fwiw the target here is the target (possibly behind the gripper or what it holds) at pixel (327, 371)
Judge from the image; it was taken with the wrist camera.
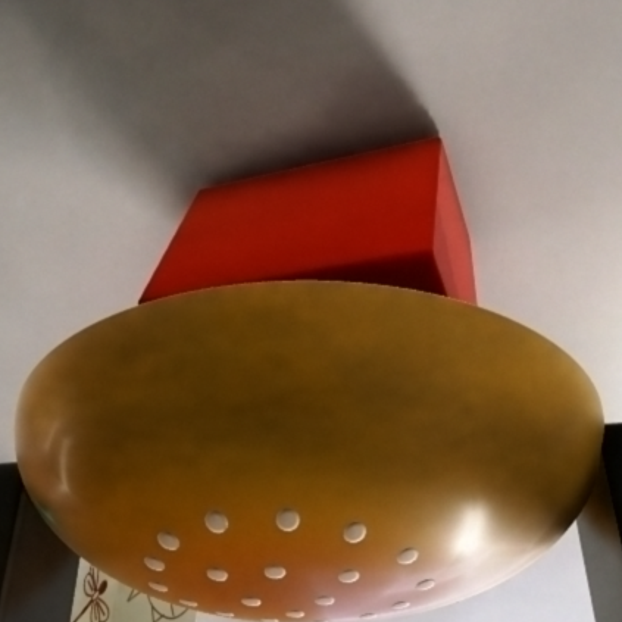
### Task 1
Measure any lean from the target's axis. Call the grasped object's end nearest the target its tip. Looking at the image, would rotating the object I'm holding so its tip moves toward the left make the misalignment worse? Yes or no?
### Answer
Yes
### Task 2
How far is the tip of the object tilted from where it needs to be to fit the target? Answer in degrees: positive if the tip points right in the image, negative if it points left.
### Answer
-3°
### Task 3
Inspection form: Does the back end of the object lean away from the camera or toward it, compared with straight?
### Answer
The back end leans 3° away from the camera.
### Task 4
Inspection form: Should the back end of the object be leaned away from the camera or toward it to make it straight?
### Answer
The back end should be leaned 3° toward the camera.
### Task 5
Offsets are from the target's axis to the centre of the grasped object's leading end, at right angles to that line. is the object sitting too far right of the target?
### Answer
no
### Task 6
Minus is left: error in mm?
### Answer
-1.7 mm
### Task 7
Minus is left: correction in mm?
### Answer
1.7 mm
